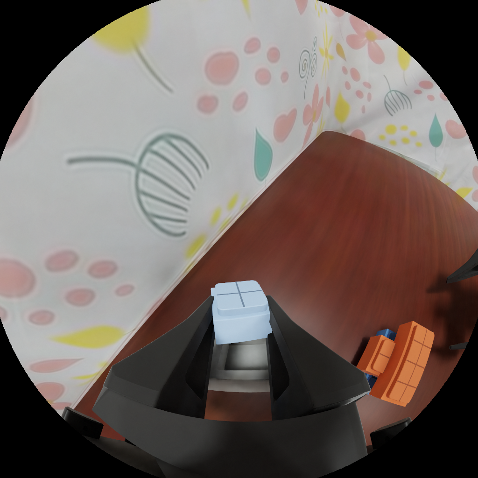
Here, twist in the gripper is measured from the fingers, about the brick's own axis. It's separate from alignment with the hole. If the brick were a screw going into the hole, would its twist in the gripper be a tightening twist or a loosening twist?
It would be a loosening twist of 12 degrees.
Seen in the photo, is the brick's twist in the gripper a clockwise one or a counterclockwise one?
It's a counterclockwise twist.
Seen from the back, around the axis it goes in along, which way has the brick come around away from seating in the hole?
Counterclockwise
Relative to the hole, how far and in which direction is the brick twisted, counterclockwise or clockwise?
It's twisted 17° counterclockwise.
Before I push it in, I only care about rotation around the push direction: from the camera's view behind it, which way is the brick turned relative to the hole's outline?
Counterclockwise
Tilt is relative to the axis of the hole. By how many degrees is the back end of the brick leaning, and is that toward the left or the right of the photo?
10°, toward the right.
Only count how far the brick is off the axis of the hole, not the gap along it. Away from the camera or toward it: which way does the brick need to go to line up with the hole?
toward
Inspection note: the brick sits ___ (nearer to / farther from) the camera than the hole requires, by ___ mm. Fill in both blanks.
Farther from, 6.7 mm
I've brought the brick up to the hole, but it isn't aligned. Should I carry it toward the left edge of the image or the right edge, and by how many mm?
The left edge, 1.5 mm
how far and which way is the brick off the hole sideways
1.5 mm right
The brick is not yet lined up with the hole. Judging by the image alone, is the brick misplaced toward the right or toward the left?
Toward the right
